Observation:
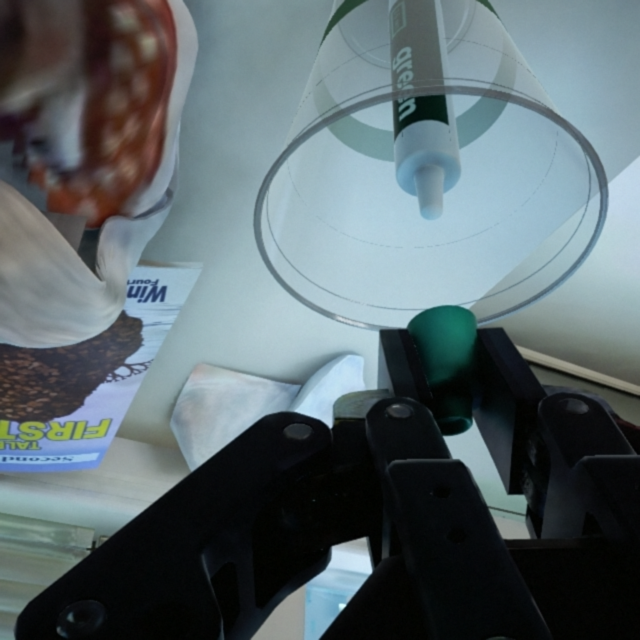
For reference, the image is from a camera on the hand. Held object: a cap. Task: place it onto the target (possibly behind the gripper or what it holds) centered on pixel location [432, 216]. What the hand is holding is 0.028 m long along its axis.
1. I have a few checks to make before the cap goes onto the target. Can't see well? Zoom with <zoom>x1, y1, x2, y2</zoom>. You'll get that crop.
<zoom>310, 170, 620, 480</zoom>
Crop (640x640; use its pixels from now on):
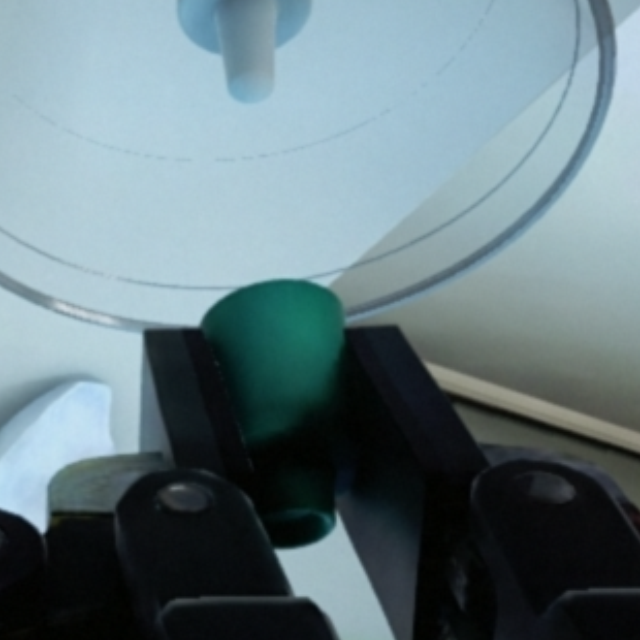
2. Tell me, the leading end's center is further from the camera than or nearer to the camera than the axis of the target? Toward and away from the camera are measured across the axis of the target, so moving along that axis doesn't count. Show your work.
Leading end at [269, 319], target at [252, 95]
Gap along the axis ≈ 29.8 mm
Pushed straight on, it lands at [251, 134]
Its miss has a component of 38.0 px further from the camera
Scale that way ≈ 5.38 px/mm
Offset = 38.0 / 5.38 = 7.1 mm
=> further
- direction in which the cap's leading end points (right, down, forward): [0.02, -0.81, 0.58]
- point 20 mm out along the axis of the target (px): [264, 217]
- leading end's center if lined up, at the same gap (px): [271, 283]
